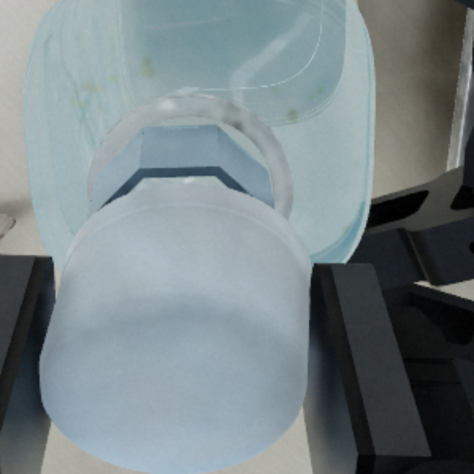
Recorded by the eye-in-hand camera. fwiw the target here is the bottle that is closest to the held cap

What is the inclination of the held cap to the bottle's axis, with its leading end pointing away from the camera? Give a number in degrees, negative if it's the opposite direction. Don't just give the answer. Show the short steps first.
If it were straight, the held cap would be seen about 28° from end-on
It's seen about 43° from end-on
Its tail end leans 43 - 28 = 15° away from the camera, so its leading end points toward the camera
=> -15
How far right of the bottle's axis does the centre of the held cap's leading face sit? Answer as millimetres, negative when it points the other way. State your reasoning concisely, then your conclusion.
Leading end at (187, 278), bottle at (182, 254)
Gap along the axis ≈ 7.8 mm
Pushed straight on, it lands at (187, 252)
Its miss has a component of 4.2 px right
Scale that way ≈ 7.31 px/mm
Offset = 4.2 / 7.31 = 0.6 mm
=> 0.6
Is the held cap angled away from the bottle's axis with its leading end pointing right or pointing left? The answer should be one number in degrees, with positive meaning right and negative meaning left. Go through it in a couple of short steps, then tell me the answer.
Leading end at (187, 278)
20 mm back along its center line: (184, 396)
If it were straight, that would be at (187, 361)
The difference has a component of 2.0 px left
At about 8.76 px/mm, that's 2.0 / 8.76 = 0.2 mm
Its tail end leans asin(0.2 / 20) = 1° that way, so its leading end points right
=> 1
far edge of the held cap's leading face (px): (186, 363)
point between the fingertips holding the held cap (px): (180, 350)
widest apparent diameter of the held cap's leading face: 247 px
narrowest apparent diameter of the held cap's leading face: 180 px
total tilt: 15°
